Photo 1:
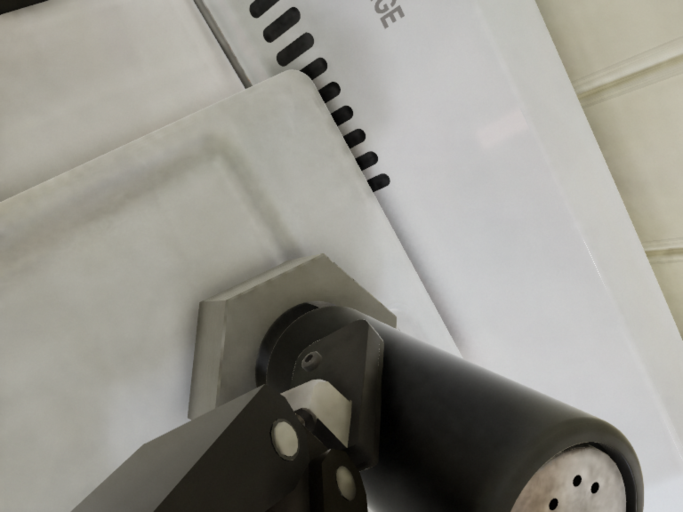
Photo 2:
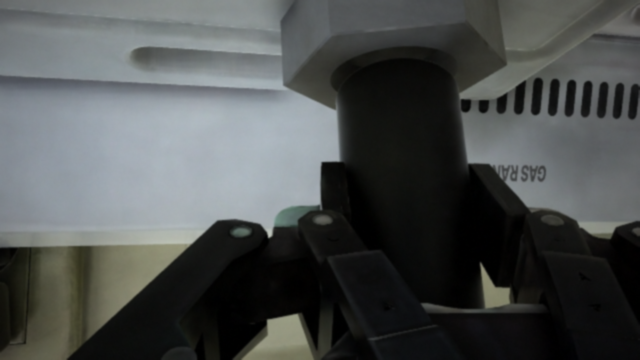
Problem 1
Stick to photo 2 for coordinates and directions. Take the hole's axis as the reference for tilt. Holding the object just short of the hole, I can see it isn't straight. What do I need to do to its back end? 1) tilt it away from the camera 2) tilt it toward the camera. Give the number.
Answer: 1
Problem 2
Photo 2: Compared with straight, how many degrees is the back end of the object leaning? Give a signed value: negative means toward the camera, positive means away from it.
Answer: -14°
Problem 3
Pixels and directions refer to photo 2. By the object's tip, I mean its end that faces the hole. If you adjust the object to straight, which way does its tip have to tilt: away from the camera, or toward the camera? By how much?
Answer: Toward the camera, 14 degrees
